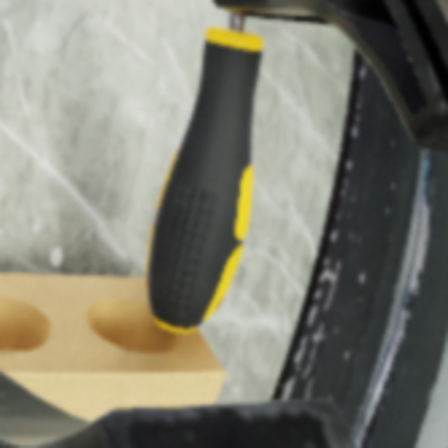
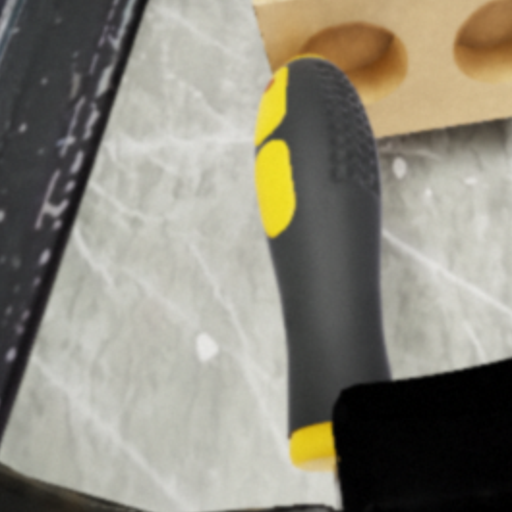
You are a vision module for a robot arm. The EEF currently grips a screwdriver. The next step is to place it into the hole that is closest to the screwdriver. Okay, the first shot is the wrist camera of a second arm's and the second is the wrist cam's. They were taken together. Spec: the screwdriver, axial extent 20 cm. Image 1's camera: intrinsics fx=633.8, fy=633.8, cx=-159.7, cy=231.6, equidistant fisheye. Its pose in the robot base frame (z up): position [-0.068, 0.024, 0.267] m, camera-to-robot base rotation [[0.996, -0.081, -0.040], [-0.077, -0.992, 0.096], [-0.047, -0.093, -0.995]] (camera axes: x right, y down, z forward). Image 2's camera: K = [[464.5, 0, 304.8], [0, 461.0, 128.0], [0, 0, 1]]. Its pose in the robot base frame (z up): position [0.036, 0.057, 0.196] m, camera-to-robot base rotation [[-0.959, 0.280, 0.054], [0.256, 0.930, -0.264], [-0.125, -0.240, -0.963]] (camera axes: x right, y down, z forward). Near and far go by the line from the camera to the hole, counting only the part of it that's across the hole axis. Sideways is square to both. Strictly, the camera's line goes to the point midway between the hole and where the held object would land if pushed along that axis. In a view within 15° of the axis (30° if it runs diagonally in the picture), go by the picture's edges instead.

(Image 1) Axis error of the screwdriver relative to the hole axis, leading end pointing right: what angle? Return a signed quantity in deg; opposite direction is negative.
+1

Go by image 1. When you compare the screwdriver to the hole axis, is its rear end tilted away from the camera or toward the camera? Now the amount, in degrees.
1° away
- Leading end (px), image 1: (175, 322)
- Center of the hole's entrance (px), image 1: (135, 324)
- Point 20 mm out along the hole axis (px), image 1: (149, 275)
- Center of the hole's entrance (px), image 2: (351, 68)
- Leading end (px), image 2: (307, 74)
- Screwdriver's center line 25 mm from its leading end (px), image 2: (313, 130)
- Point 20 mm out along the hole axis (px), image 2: (360, 108)
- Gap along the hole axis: 3.0 mm
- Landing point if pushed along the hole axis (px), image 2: (306, 68)
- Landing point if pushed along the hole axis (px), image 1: (172, 329)

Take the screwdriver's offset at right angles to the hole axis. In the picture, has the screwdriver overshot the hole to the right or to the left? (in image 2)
It has overshot to the left.
